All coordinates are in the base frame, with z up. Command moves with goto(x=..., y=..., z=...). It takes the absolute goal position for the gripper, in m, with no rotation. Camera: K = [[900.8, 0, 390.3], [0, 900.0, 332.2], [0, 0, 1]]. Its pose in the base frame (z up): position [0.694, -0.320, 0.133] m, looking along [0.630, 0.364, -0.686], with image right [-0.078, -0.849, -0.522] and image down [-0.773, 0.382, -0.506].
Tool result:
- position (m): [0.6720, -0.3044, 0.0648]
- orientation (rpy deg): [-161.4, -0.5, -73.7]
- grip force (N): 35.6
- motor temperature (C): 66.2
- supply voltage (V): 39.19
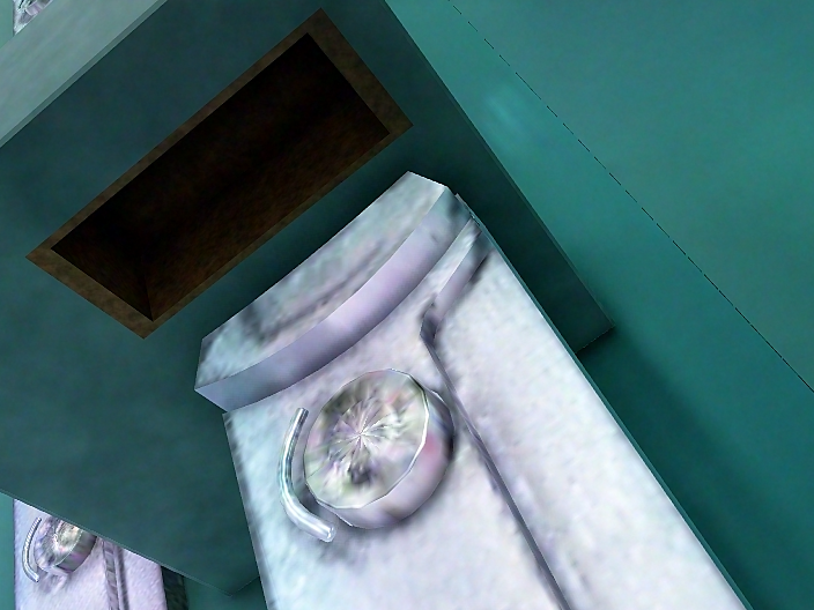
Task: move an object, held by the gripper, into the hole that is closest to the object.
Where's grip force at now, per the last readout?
35.6 N
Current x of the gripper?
0.6720
